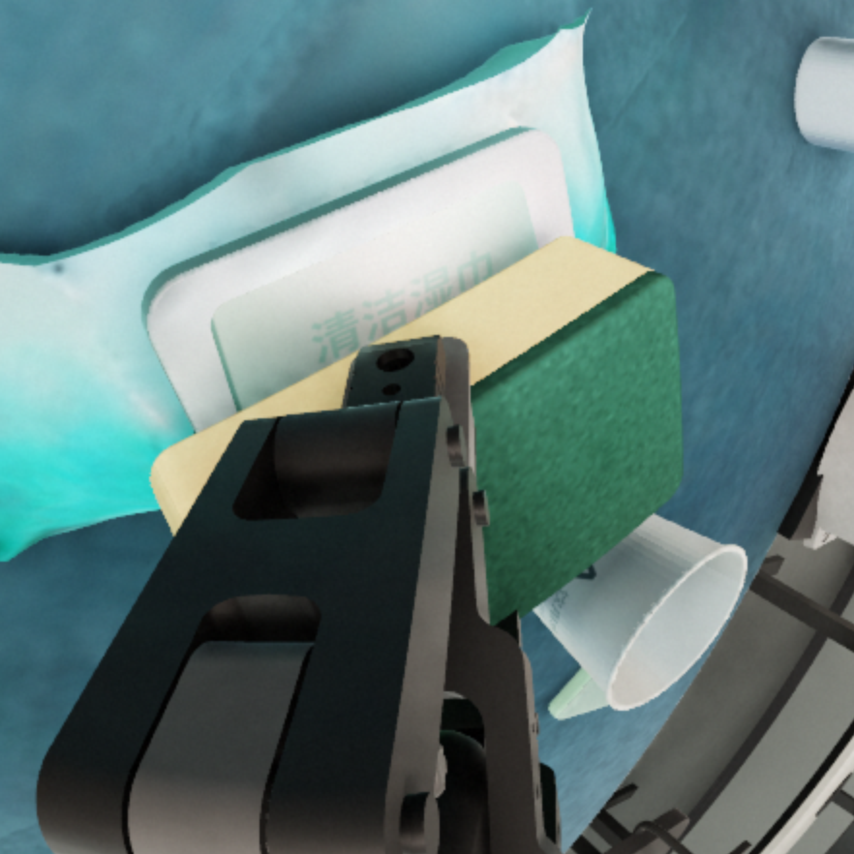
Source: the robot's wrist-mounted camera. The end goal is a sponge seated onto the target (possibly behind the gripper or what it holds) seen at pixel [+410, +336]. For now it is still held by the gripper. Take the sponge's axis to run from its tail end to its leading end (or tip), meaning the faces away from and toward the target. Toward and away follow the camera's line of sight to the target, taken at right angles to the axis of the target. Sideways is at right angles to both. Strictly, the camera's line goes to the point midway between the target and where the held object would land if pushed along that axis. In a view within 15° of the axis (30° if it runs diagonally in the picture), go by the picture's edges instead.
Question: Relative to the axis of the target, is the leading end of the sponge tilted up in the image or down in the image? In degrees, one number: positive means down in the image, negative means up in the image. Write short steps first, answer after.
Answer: Leading end at [414, 453]
30 mm back along its center line: [497, 525]
If it were straight, that would be at [497, 525]
The difference has a component of 0.6 px down in the image
At about 5.15 px/mm, that's 0.6 / 5.15 = 0.1 mm
Its tail end leans asin(0.1 / 30) = 0° that way
Answer: 0

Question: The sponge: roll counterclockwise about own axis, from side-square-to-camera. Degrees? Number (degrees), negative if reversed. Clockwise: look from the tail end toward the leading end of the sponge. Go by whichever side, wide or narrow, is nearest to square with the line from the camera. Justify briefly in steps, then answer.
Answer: Across its leading end, its midline runs from [201, 571] to [587, 341]
Square to the camera, that would run from [252, 617] to [566, 281]
So it's rolled about 22° clockwise
Answer: -22

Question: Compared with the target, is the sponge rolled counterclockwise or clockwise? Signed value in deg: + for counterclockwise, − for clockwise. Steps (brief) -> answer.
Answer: Across its leading end, its midline runs from [201, 571] to [587, 341]
Matched to the target, that would run from [199, 567] to [588, 346]
So it's rolled about 2° counterclockwise
Answer: 2
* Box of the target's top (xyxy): [133, 114, 591, 553]
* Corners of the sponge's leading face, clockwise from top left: [134, 459], [571, 227], [598, 435], [257, 654]
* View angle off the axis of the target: 40°
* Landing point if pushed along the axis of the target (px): [389, 431]
